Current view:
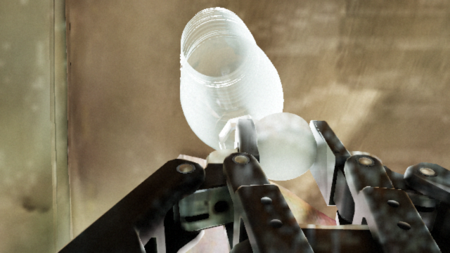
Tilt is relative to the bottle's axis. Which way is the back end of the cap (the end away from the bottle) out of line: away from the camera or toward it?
Away from the camera

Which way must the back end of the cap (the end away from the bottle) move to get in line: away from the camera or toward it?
Toward it

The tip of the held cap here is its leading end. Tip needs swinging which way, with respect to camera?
Away from the camera.

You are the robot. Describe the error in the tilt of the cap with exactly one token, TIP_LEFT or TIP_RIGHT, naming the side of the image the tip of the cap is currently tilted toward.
TIP_RIGHT

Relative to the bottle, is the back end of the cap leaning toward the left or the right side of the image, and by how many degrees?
Toward the left side, 5 degrees

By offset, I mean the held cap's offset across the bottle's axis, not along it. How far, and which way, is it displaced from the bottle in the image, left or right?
15 mm right

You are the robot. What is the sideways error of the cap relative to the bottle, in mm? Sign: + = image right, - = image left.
+15 mm
